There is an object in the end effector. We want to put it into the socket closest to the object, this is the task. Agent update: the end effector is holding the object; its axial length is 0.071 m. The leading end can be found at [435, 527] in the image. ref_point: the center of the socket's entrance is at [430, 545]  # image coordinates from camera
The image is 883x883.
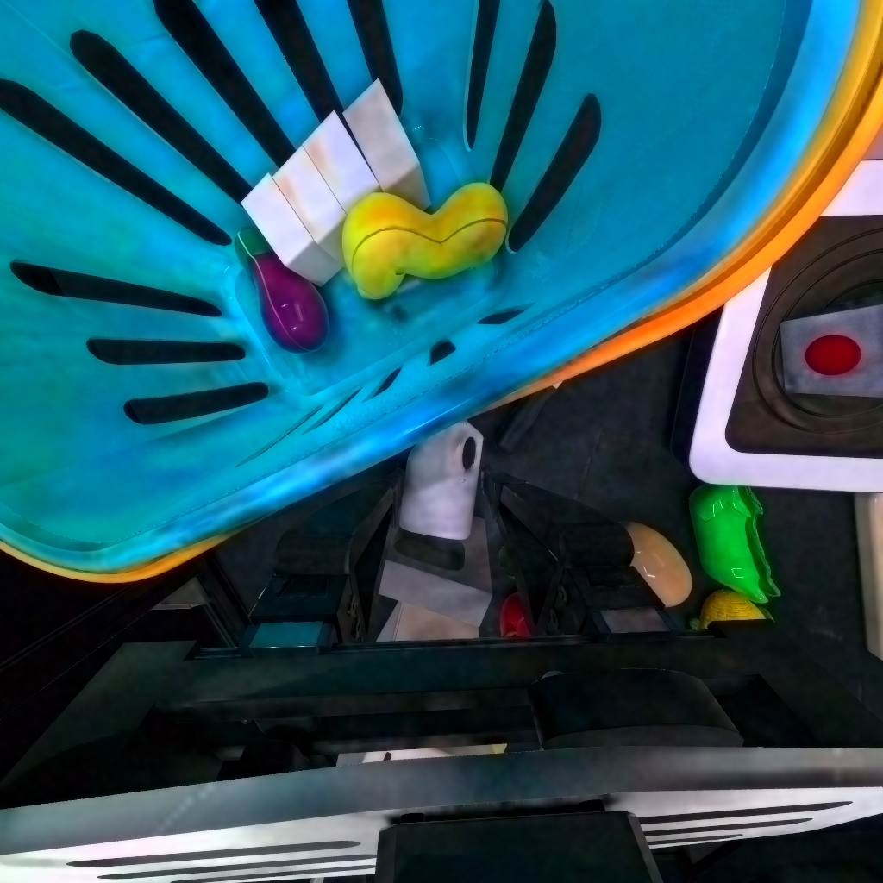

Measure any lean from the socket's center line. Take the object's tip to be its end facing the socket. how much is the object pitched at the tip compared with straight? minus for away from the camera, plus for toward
+12°
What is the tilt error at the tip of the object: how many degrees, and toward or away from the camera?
12° toward the camera
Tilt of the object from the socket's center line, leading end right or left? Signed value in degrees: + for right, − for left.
10
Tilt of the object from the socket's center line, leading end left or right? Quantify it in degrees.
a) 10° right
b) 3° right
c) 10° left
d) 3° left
a
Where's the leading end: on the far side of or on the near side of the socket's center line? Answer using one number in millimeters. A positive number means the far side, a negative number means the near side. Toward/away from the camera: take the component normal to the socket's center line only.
0
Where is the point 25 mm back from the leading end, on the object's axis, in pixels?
[440, 486]
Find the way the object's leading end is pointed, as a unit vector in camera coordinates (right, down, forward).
[-0.13, 0.99, 0.04]
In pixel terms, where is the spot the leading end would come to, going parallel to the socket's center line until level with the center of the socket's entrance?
[429, 545]
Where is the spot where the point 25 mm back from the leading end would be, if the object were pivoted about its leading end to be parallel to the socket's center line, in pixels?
[446, 490]
